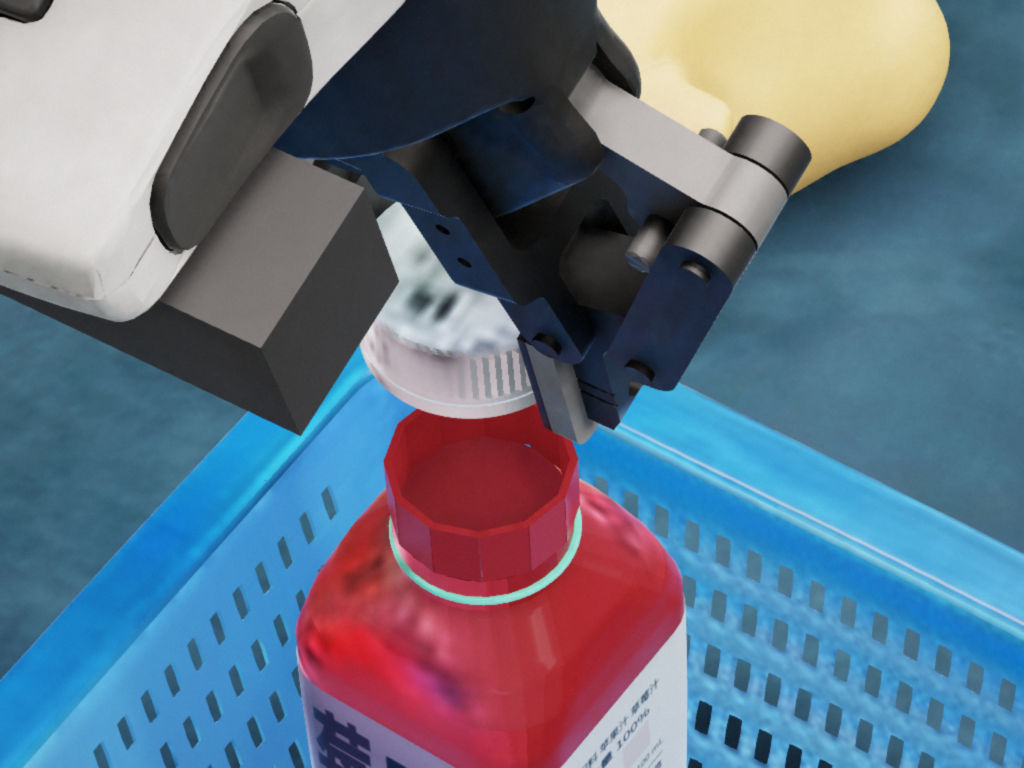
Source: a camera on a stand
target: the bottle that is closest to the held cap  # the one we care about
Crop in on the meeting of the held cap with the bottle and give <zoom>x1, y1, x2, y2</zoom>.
<zoom>300, 180, 720, 600</zoom>
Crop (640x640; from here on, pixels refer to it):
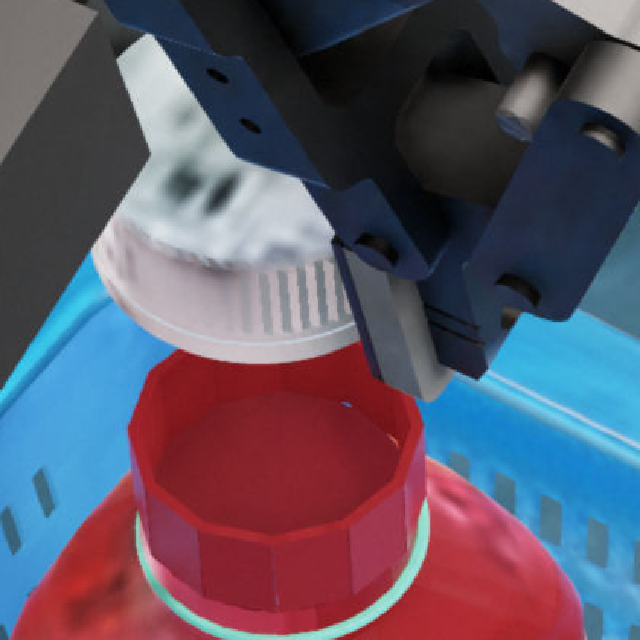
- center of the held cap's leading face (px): (267, 221)
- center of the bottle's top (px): (275, 427)
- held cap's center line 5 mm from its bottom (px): (264, 193)
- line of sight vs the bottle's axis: 38.3°
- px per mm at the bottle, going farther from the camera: 6.8
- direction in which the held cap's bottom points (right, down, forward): [0.05, 0.61, 0.79]
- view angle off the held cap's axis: 38.6°
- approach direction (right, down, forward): [0.04, 0.63, 0.77]
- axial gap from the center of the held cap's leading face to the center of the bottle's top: 33.1 mm
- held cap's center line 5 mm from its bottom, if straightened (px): (265, 192)
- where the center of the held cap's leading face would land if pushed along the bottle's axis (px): (279, 404)
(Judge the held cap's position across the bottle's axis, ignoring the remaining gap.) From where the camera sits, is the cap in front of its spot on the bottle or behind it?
behind
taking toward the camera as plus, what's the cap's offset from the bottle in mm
-3.3 mm
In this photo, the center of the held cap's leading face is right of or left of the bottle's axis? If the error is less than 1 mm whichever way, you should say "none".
none
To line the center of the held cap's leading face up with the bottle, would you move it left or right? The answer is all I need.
left
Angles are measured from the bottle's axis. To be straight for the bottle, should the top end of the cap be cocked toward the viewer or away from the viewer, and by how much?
Away from the viewer, 1.6°
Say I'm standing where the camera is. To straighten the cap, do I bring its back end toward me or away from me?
Away
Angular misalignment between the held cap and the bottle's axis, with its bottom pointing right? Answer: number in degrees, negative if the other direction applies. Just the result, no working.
0.7
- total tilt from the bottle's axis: 1.8°
